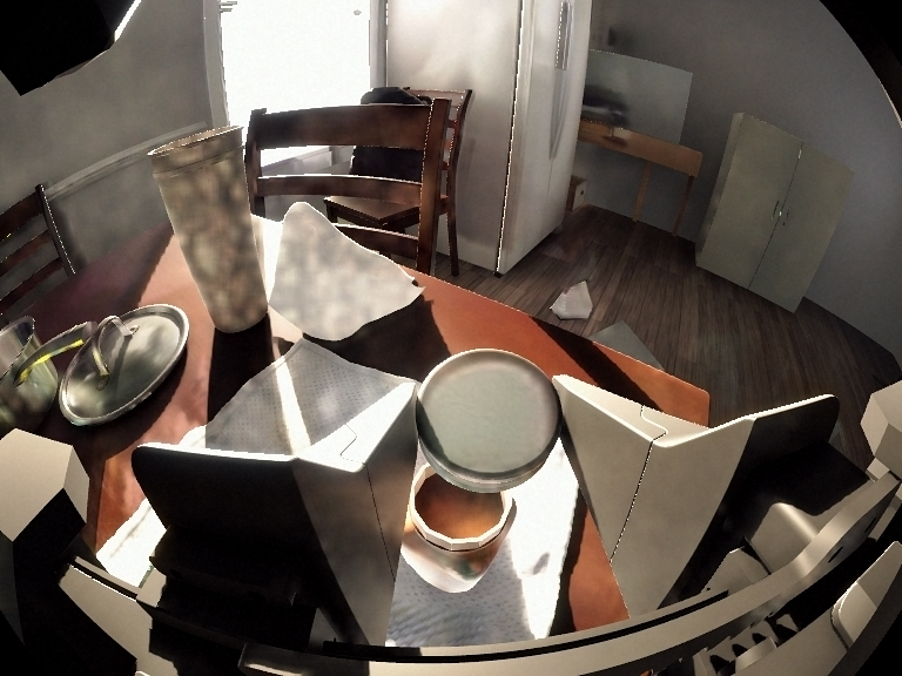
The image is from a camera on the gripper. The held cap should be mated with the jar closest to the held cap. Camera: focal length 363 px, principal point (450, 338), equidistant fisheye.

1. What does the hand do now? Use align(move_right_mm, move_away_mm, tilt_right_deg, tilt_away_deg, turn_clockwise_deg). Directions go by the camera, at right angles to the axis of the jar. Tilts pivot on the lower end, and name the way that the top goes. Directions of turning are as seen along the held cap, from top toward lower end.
align(-4.1, -11.9, 1, 11, 0)
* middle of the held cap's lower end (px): (486, 426)
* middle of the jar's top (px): (460, 495)
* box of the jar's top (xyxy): [409, 452, 511, 543]
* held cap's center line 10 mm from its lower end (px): (489, 411)
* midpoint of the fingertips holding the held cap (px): (478, 397)
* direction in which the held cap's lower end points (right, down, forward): [0.01, 0.63, 0.78]
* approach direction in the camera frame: [-0.04, 0.76, 0.65]
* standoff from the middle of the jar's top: 26.9 mm
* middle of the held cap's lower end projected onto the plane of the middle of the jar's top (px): (477, 468)
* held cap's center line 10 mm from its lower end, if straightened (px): (490, 406)
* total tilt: 11°
